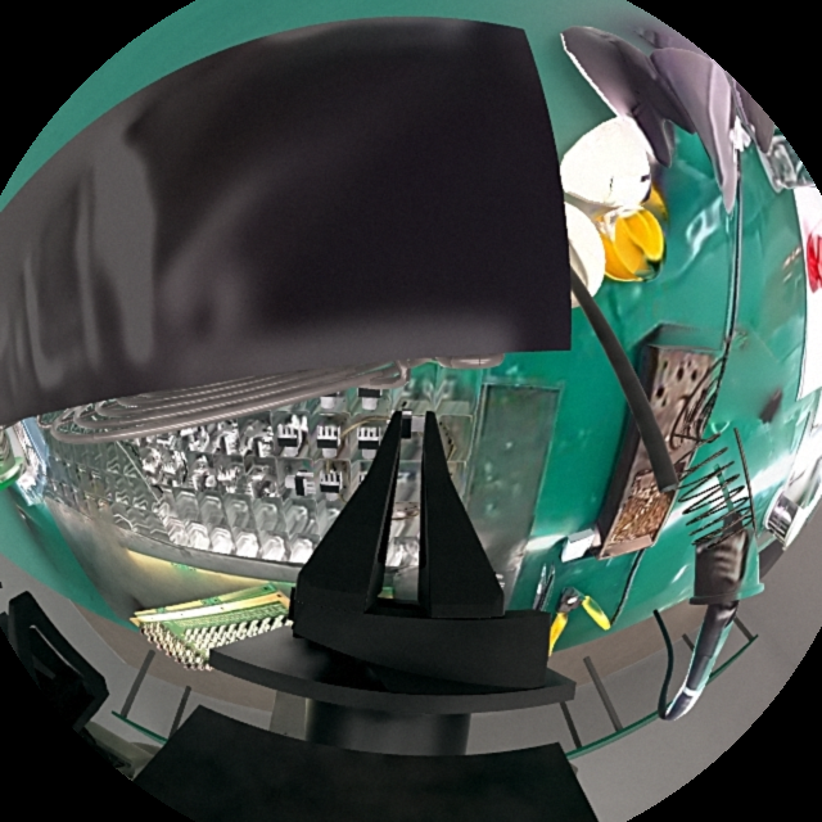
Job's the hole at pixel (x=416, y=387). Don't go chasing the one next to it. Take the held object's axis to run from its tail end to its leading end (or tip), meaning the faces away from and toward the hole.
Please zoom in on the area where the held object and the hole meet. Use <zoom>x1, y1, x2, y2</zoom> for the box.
<zoom>310, 310, 500, 500</zoom>
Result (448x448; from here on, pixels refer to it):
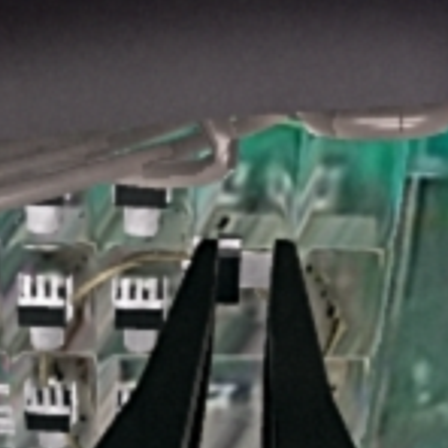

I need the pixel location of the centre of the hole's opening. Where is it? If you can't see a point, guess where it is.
(252, 183)

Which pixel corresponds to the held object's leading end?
(229, 257)

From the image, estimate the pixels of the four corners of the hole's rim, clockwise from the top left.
(207, 119), (305, 125), (294, 244), (200, 239)

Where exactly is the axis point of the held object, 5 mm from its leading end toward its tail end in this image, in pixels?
(227, 269)

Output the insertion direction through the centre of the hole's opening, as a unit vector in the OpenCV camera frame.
[-0.06, -0.32, 0.94]

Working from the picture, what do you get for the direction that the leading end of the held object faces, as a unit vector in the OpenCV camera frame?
[0.03, -0.41, 0.91]

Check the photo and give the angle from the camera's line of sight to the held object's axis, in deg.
25°

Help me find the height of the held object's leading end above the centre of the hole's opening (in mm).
3.9 mm

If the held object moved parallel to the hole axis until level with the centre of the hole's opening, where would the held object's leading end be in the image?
(228, 250)

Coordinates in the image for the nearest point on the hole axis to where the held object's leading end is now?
(253, 188)

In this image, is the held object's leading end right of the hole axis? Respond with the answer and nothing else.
No

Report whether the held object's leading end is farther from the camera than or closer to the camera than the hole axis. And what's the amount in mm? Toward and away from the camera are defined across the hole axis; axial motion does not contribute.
Farther, 12.1 mm

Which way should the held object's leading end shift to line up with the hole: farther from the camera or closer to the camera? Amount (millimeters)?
Closer, 12.1 mm

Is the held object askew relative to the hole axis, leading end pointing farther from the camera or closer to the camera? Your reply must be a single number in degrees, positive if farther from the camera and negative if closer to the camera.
-4

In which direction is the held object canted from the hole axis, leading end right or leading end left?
Right

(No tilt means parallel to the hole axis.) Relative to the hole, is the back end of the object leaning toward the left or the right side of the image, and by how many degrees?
Toward the left side, 6 degrees
